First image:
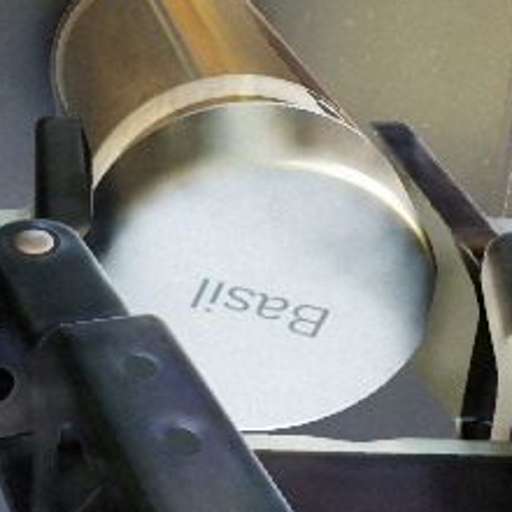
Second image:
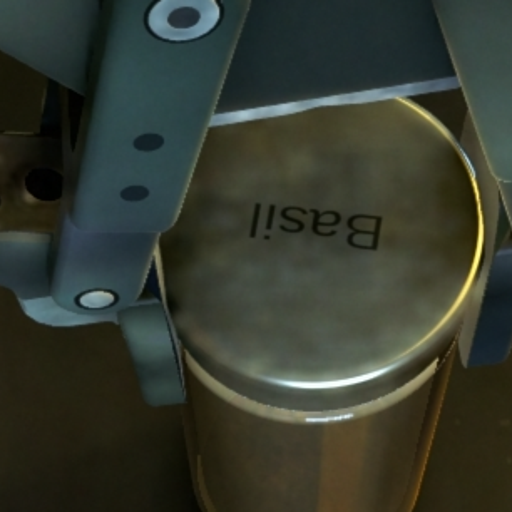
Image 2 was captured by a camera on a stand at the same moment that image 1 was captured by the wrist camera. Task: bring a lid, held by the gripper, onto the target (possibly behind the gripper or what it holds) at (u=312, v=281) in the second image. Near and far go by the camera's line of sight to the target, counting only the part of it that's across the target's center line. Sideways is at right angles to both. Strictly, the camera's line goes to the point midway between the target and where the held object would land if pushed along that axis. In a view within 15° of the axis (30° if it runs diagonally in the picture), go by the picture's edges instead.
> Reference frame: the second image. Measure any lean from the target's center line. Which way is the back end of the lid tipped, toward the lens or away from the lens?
Toward the lens
